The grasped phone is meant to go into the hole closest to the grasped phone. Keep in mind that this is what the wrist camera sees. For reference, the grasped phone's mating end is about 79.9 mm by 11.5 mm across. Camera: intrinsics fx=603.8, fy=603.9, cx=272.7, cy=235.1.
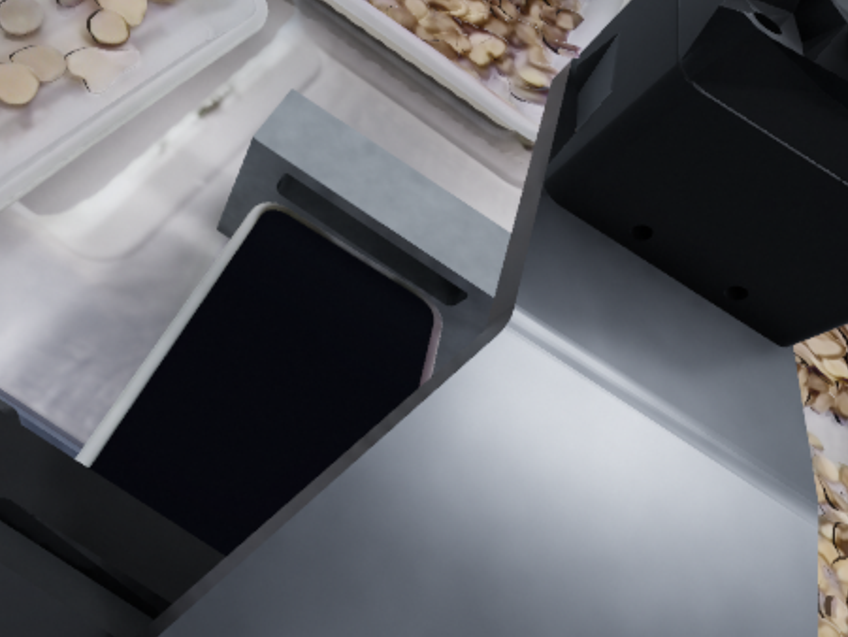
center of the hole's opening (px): (369, 241)
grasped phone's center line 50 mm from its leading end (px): (308, 352)
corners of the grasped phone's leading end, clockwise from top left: (278, 198), (435, 297), (418, 313), (267, 218)
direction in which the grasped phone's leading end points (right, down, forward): [0.35, -0.57, 0.74]
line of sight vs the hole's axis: 55°
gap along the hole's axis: 10.8 mm
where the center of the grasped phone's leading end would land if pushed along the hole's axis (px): (362, 236)
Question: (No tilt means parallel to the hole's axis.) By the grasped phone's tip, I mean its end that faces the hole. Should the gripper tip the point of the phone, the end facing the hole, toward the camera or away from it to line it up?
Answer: Toward the camera
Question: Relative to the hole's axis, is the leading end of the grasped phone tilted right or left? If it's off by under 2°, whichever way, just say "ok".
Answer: left
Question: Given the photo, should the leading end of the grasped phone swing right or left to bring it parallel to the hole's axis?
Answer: right
